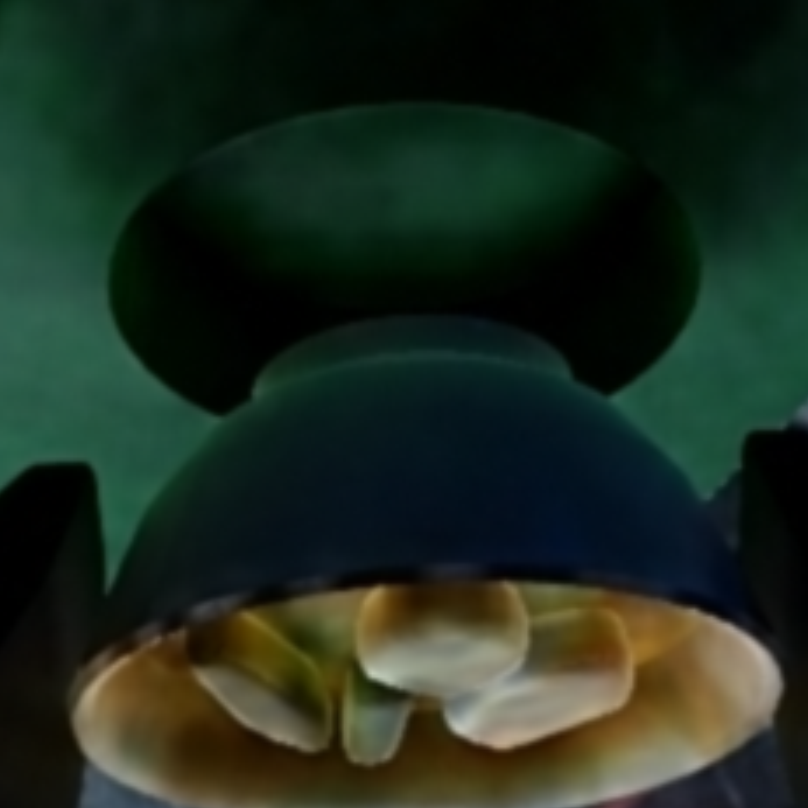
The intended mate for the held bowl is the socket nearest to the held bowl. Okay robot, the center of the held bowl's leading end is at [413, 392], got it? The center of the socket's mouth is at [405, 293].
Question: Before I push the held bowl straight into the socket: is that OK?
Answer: No. Tilt the held bowl's back end 5° toward the camera, pivoting on its leading end. Then guide it straight in.
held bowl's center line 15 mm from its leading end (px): [424, 627]
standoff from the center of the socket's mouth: 7.3 mm
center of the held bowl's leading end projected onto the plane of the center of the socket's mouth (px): [409, 297]
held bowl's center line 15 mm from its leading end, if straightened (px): [421, 617]
